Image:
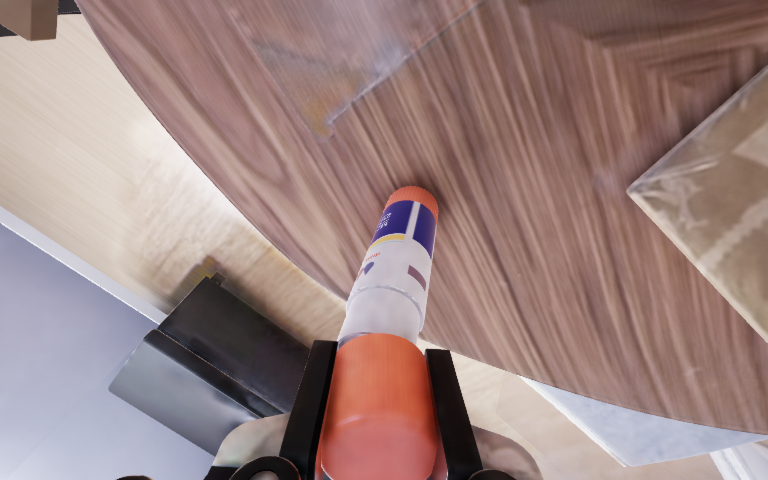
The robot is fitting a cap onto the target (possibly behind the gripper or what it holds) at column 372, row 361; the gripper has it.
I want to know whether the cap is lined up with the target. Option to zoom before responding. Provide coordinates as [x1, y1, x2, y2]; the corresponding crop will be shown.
[280, 270, 490, 480]
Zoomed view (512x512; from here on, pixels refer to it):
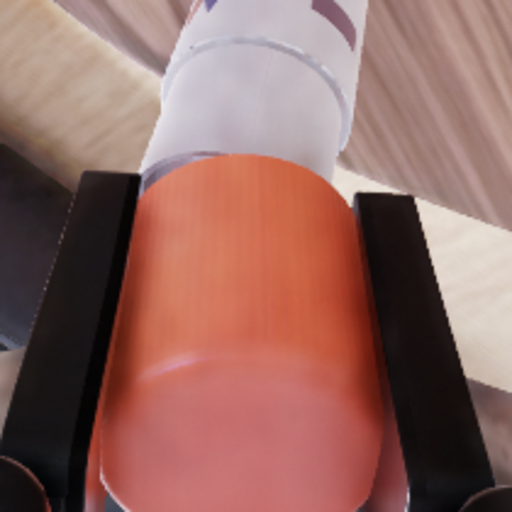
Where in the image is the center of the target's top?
[225, 223]
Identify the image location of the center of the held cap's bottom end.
[241, 246]
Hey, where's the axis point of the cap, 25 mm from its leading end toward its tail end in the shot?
[241, 457]
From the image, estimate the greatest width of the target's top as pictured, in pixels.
199 px
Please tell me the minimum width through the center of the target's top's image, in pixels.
130 px
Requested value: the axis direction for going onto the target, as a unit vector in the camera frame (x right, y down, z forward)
[0.18, -0.52, 0.83]
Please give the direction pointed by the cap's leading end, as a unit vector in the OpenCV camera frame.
[-0.01, -0.42, 0.91]
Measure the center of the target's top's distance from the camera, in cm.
11.4 cm
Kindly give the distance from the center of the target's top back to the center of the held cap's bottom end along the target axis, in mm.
5 mm
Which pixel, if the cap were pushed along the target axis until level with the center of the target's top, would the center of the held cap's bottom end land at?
[249, 214]
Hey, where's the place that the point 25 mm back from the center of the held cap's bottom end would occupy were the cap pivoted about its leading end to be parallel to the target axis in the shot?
[188, 472]
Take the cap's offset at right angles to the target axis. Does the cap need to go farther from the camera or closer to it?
Farther from the camera, by 3 mm.
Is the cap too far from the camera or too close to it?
Too close to the camera, by 3 mm.
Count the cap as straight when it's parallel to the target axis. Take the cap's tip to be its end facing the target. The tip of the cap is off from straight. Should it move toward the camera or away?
toward
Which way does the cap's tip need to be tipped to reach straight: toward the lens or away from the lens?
Toward the lens, by 9°.
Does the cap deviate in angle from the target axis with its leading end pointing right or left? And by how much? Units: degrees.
left, 10 degrees
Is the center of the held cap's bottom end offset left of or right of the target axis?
right
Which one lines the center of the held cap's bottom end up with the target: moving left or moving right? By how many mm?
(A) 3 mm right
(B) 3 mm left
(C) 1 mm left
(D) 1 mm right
B
